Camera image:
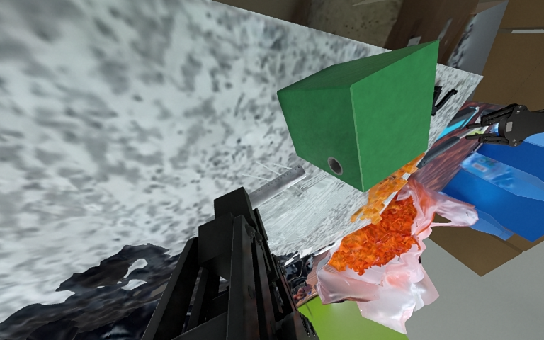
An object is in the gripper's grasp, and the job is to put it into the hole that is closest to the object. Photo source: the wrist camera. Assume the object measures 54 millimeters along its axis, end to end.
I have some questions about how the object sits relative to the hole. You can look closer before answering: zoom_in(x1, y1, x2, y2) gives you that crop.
zoom_in(240, 80, 380, 220)
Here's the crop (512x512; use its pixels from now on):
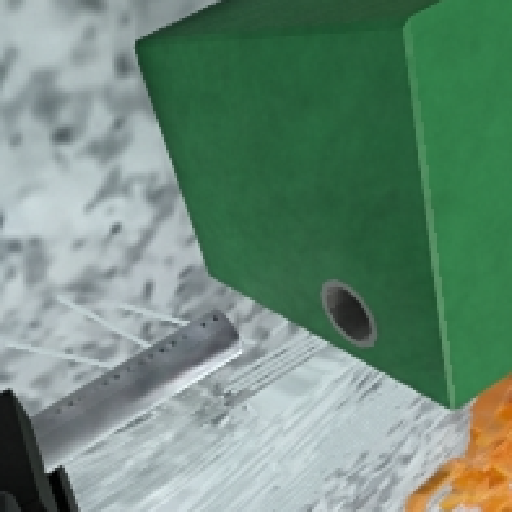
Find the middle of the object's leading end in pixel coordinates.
(226, 331)
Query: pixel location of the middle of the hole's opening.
(347, 313)
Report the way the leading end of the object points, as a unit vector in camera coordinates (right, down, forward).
[0.85, -0.49, 0.19]
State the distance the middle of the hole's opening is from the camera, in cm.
9.6 cm
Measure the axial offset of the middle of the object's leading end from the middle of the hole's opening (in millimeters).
14.8 mm
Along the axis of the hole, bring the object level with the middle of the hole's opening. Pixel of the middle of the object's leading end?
(306, 284)
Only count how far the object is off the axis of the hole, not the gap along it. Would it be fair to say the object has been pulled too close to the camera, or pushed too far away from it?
pushed
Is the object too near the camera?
No
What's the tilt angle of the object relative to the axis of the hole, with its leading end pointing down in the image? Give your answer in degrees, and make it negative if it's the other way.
-0.6
